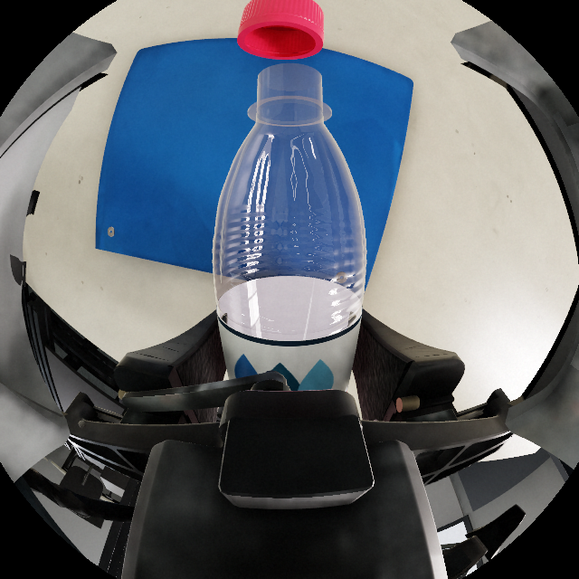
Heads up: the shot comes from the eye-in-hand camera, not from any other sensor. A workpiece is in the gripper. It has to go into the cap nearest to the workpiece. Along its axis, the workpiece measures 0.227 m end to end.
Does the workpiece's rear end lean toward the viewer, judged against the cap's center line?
Yes
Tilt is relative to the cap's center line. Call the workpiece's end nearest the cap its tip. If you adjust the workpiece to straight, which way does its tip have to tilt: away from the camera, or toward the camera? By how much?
Toward the camera, 7 degrees
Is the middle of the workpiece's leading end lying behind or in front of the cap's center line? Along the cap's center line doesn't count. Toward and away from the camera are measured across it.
Behind
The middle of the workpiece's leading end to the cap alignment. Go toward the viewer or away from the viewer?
Toward
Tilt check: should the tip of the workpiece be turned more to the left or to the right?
right
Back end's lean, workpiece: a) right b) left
a
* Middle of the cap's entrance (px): (279,42)
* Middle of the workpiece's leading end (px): (289,78)
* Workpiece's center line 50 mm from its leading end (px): (289,193)
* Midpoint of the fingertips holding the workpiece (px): (289,319)
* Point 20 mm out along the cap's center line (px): (275,84)
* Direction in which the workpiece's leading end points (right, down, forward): [0.00, -0.93, -0.38]
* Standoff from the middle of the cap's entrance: 1.29 cm
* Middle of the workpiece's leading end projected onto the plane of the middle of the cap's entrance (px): (292,53)
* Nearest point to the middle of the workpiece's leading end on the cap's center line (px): (276,69)
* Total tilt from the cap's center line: 8°
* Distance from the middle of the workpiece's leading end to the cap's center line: 1.04 cm
